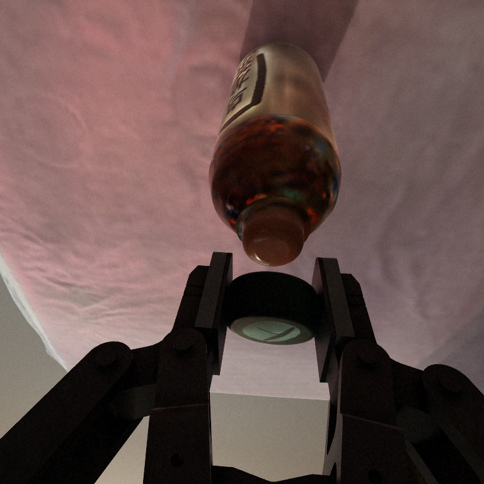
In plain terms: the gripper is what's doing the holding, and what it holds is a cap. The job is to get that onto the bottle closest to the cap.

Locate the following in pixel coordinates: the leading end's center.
x=272, y=289

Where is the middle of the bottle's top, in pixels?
x=272, y=251

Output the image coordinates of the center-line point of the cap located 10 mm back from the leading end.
x=271, y=316

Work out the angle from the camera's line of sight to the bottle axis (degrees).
43.6

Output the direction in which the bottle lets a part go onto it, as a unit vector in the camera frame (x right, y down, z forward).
[0.06, -0.67, 0.74]

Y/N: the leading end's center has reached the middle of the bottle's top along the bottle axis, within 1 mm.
No

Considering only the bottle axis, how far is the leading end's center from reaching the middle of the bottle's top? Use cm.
2.39 cm

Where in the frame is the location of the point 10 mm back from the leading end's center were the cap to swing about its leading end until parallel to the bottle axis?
x=272, y=312

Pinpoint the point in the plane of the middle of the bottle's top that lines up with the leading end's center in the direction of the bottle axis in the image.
x=272, y=243

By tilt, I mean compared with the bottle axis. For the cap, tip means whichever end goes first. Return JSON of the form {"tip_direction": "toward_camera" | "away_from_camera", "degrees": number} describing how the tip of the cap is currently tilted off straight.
{"tip_direction": "toward_camera", "degrees": 14.7}

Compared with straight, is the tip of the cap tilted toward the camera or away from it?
The tip is tilted 14.7° toward the camera.

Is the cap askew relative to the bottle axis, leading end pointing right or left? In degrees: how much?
2.4° right

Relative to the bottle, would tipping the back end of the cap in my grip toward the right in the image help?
Yes

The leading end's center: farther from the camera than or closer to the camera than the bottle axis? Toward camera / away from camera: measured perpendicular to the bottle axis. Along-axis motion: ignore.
Closer

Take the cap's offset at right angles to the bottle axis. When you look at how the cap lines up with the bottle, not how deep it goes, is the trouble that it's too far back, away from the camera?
No
